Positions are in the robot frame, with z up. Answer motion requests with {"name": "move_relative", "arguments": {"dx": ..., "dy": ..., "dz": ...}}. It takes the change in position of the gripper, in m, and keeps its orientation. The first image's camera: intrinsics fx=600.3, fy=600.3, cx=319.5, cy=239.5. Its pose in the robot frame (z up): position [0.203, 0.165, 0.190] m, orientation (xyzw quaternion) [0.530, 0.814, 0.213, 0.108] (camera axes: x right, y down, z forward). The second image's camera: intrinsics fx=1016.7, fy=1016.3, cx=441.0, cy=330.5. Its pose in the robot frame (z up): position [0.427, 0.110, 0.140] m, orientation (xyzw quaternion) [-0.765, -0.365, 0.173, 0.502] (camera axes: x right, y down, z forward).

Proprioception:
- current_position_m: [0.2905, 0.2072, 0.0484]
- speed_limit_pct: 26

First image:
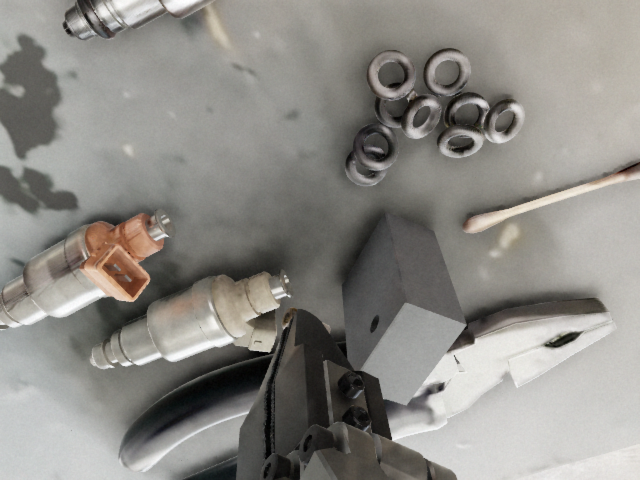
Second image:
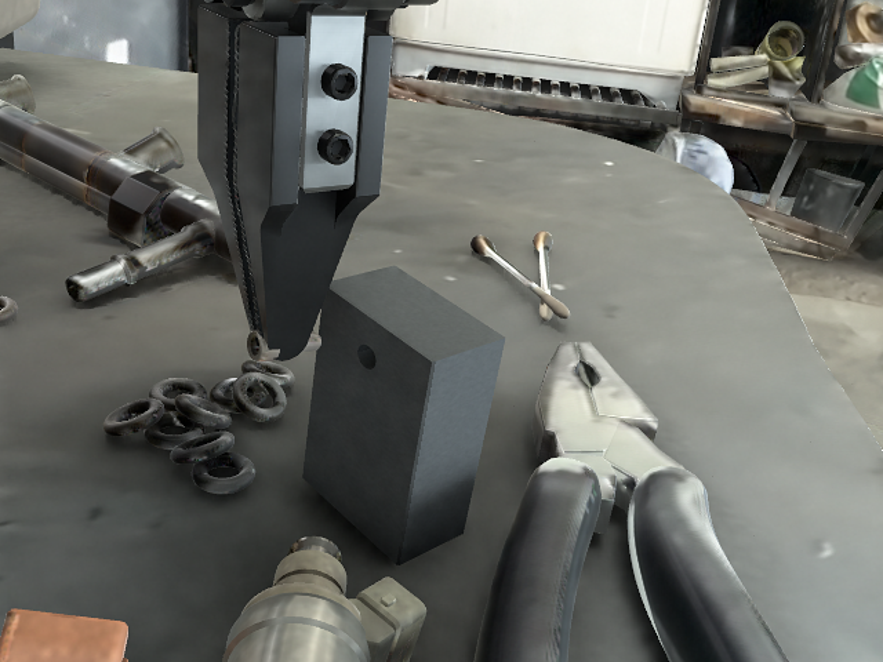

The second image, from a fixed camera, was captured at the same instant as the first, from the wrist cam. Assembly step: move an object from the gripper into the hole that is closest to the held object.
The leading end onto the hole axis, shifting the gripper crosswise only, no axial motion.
{"name": "move_relative", "arguments": {"dx": -0.0027, "dy": 0.0000, "dz": -0.0087}}
